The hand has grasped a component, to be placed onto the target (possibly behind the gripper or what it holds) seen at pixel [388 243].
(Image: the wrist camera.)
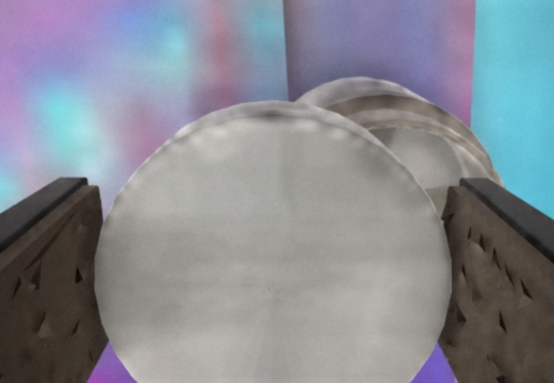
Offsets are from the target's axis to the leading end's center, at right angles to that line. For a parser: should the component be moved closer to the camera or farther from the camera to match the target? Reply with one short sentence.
It should be moved farther from the camera.
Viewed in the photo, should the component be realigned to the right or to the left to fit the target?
Right
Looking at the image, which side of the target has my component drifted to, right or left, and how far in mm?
Left, 19.8 mm
